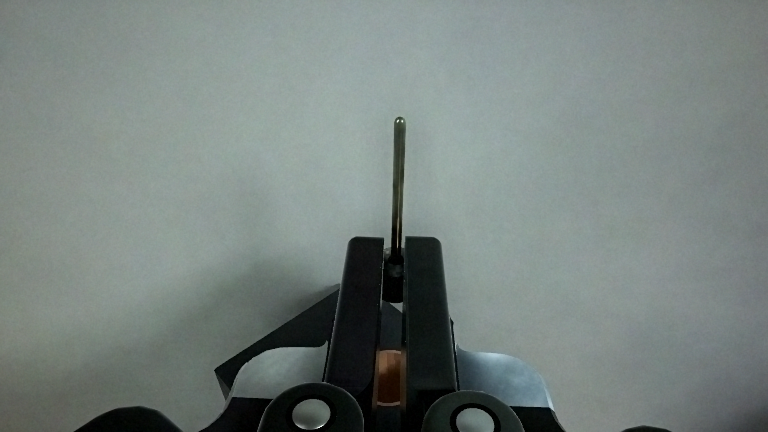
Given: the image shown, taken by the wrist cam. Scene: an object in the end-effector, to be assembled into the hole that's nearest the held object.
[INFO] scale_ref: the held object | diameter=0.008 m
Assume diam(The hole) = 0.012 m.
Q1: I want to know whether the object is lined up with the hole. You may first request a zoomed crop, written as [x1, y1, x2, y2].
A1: [190, 62, 560, 432]
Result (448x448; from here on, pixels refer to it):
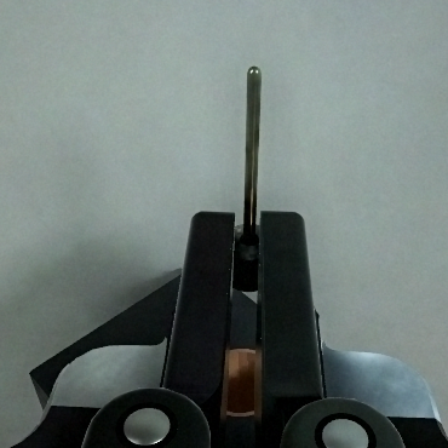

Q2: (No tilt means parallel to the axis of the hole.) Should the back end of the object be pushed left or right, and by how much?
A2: Left, 2.9°

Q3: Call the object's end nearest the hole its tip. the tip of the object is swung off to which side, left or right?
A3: left

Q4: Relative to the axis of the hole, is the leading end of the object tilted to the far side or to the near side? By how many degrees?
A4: far side, 4.7 degrees

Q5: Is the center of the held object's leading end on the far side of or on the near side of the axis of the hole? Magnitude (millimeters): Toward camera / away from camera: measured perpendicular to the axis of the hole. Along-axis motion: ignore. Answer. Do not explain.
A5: far side, 7.9 mm

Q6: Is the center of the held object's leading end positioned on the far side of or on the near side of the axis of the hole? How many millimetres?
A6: far side, 7.9 mm

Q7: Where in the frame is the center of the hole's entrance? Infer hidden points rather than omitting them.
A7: x=240, y=381

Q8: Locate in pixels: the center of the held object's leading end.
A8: x=248, y=274

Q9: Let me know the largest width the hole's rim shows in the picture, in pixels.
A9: 73 px

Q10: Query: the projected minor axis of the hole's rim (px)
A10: 61 px

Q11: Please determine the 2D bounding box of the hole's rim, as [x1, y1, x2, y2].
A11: [204, 351, 277, 412]

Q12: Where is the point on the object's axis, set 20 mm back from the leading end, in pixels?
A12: x=251, y=181

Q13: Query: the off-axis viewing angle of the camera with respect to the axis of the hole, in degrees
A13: 36.1 degrees

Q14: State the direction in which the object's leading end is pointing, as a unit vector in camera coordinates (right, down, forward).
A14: [-0.01, 0.73, 0.68]

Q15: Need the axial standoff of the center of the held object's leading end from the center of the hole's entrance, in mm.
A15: 16.7 mm

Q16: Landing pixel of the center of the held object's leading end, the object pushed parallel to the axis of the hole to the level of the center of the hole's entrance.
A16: x=251, y=342

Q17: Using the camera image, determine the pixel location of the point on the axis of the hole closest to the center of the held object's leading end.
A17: x=236, y=313

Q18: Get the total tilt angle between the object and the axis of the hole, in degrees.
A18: 5.5 degrees
